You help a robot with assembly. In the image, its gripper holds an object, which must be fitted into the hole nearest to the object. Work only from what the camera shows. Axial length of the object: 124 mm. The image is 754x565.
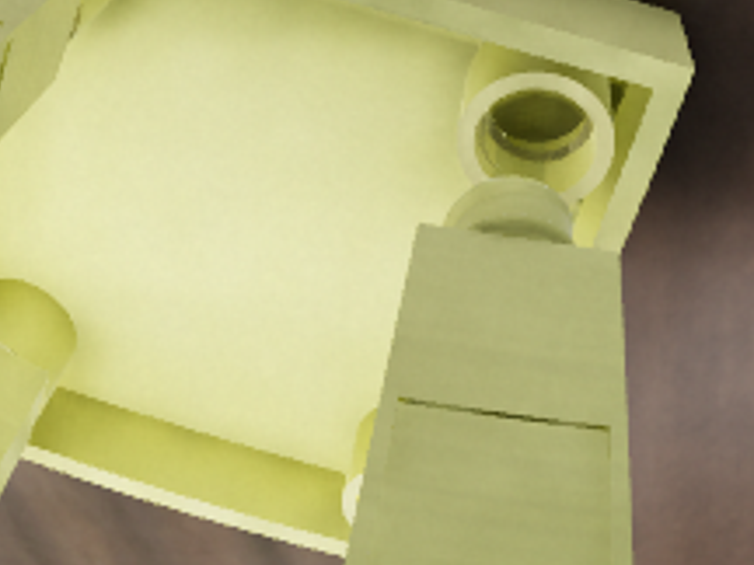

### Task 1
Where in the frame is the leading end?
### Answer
(513, 222)
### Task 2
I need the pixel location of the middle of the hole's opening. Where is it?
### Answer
(535, 144)
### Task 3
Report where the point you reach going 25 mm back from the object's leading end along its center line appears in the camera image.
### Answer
(505, 313)
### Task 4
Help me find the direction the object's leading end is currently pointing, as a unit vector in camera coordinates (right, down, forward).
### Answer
[0.07, -0.41, 0.91]
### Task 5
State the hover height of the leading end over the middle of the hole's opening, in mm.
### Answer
35.2
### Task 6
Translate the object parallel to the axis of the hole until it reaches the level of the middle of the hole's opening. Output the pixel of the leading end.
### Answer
(519, 128)
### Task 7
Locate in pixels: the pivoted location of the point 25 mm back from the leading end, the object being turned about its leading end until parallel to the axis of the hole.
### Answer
(508, 309)
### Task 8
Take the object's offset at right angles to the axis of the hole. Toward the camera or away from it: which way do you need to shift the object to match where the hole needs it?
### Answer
Away
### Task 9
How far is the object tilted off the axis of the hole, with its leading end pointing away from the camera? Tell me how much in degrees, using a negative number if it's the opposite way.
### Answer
-2
